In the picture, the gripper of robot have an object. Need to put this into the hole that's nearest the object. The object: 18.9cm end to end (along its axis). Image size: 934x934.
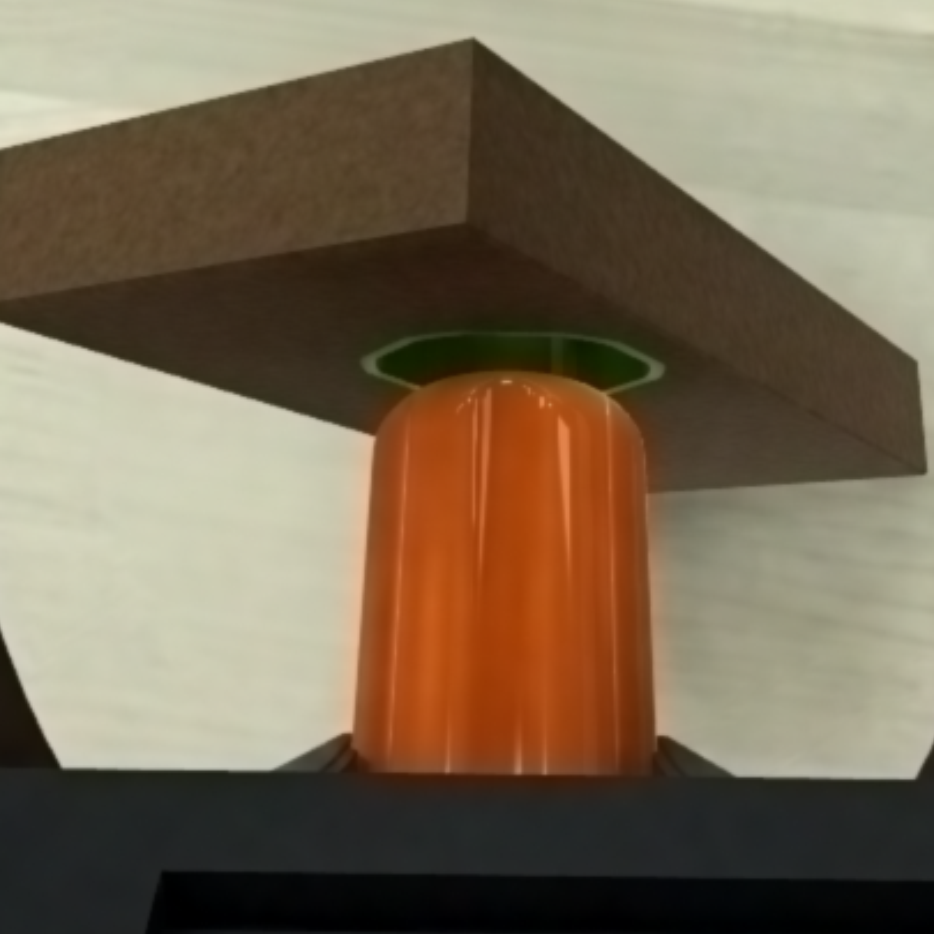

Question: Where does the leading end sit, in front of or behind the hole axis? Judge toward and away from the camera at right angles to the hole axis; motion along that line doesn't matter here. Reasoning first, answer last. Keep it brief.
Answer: Leading end at x=509, y=405, hole at x=512, y=368
Gap along the axis ≈ 8.9 mm
Pushed straight in, it lands at x=511, y=326
Its miss has a component of 41.8 px toward the viewer
Scale that way ≈ 2.05 px/mm
Offset = 41.8 / 2.05 = 20.4 mm
So: in front
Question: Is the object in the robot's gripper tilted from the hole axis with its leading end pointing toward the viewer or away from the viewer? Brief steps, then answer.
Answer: If it were straight, the object would be seen about 78° from end-on
It's seen about 68° from end-on
Its back end leans 78 - 68 = 10° toward the viewer, so its leading end points away from the viewer
So: away
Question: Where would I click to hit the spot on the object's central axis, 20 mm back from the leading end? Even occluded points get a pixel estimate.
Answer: x=506, y=592
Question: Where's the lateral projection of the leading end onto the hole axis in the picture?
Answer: x=510, y=440
